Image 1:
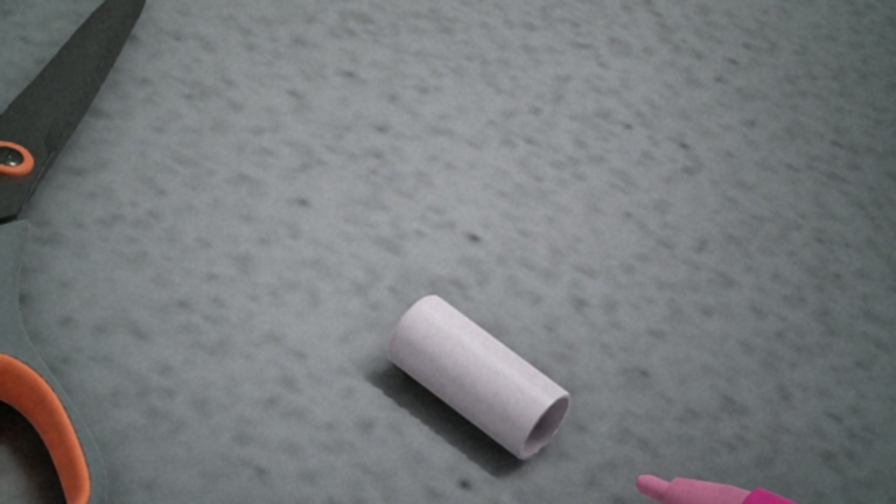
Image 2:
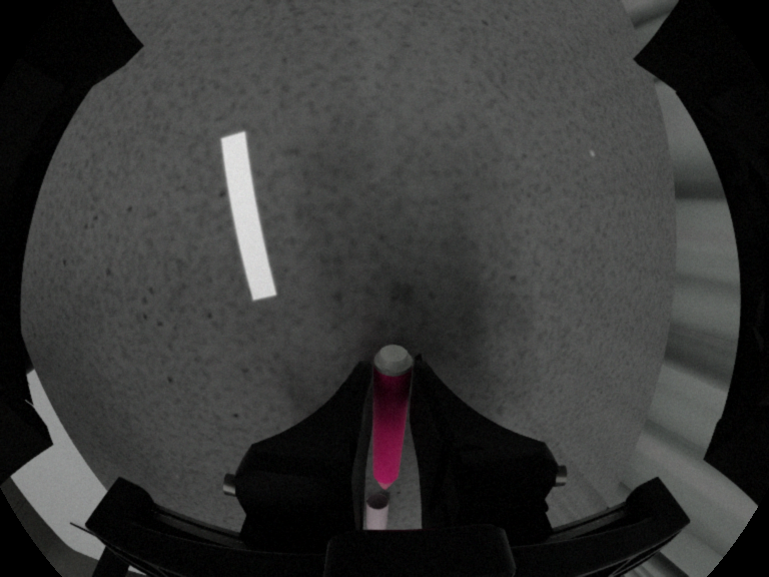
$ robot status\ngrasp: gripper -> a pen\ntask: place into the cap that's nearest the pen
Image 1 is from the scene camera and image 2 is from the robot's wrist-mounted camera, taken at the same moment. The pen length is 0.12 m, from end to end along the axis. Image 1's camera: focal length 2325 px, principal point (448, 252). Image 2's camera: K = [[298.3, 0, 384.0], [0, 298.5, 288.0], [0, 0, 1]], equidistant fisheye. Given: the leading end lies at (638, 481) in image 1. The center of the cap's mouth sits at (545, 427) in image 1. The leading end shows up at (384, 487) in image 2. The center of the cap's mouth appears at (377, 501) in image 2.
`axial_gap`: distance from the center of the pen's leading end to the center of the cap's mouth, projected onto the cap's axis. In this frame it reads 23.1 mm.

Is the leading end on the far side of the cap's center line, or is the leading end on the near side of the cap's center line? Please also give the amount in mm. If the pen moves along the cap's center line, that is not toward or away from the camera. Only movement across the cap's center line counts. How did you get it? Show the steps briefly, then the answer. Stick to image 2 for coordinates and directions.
Image 2: leading end at (384, 487), cap at (377, 501)
Image 1: leading end at (638, 481), cap at (545, 427)
Let g be the gap along the axis, d the offset away from image 2's camera, and s the offset to the right in image 2
s ≈ 4.4 mm
In image 2 it looks 9.9 mm out along the axis: 0.6 g + 0.8 d - 0.01 s = 9.9
In image 1 it looks 20.5 mm out along the axis: 0.96 g + 0.13 d - 0.24 s = 20.5
Solving: g = 23.1 mm, d = -4.9 mm
Final answer: 4.9 mm to the near side
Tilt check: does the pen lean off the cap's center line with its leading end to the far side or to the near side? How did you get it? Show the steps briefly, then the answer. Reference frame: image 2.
If it were straight, the pen would be seen about 40° from end-on
It's seen about 25° from end-on
Its back end leans 40 - 25 = 15° to the near side, so its leading end points to the far side
Final answer: far side
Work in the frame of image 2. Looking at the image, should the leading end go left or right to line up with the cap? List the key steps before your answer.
Leading end at (384, 487), cap at (377, 501)
Gap along the axis ≈ 23.1 mm
Pushed straight in, it lands at (383, 506)
Its miss has a component of 6.2 px right
Scale that way ≈ 1.4 px/mm
Offset = 6.2 / 1.4 = 4.4 mm
Final answer: left
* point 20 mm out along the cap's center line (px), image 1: (624, 486)
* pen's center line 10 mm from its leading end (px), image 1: (684, 500)
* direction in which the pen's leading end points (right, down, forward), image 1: [-0.83, -0.32, 0.44]
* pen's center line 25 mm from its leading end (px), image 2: (386, 471)
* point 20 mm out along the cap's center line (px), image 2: (378, 484)
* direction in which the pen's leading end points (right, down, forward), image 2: [-0.03, 0.89, 0.45]
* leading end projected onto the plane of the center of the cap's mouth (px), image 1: (545, 412)
